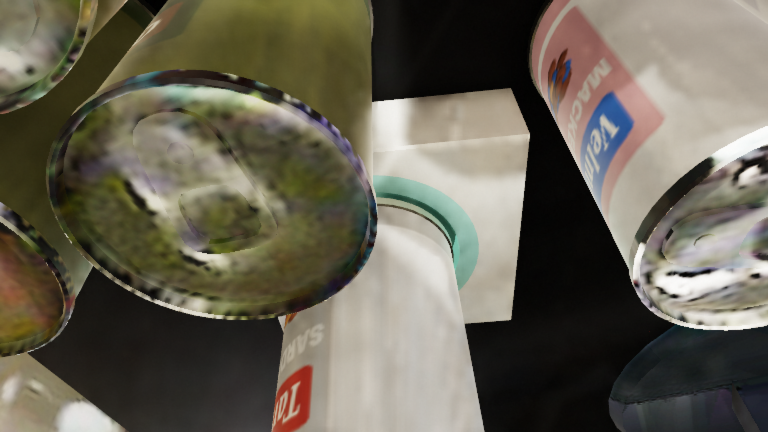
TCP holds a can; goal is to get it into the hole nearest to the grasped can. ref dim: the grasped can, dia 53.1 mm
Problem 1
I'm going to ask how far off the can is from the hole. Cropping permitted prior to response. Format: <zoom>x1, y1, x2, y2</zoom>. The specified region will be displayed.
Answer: <zoom>170, 52, 550, 432</zoom>
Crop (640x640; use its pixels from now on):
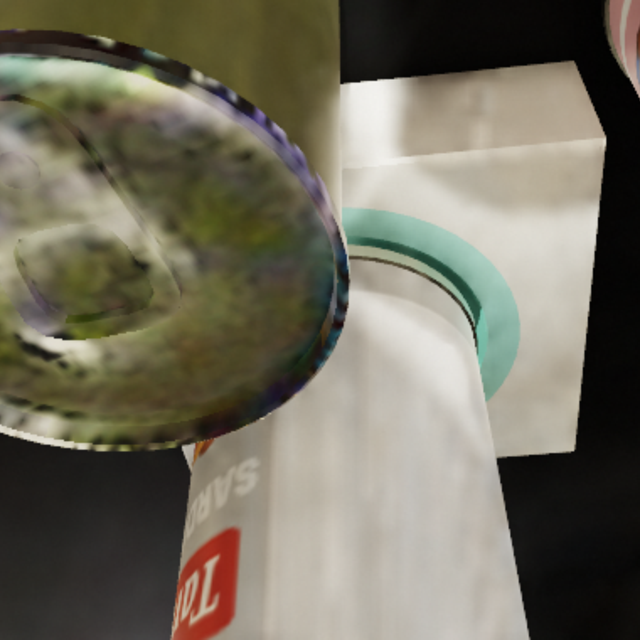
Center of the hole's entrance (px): (343, 347)
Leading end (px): (341, 348)
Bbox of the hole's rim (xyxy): [198, 236, 487, 437]
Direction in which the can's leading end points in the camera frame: [-0.04, -0.67, 0.74]
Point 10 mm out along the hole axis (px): (344, 384)
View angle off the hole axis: 46 degrees
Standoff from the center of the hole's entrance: 5.4 mm
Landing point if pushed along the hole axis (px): (340, 328)
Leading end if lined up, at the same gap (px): (344, 367)
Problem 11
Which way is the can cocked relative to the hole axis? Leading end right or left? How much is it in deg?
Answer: 1 degree left
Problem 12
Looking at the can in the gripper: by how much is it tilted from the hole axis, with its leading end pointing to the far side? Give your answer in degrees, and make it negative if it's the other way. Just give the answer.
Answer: 0
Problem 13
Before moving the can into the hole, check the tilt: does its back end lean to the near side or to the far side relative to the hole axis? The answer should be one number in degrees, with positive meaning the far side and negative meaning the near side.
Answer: 0
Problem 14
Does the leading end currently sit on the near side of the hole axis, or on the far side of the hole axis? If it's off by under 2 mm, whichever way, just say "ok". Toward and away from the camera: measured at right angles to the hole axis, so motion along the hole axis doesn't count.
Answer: Near side
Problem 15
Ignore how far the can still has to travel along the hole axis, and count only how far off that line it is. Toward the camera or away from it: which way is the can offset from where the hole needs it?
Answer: Toward
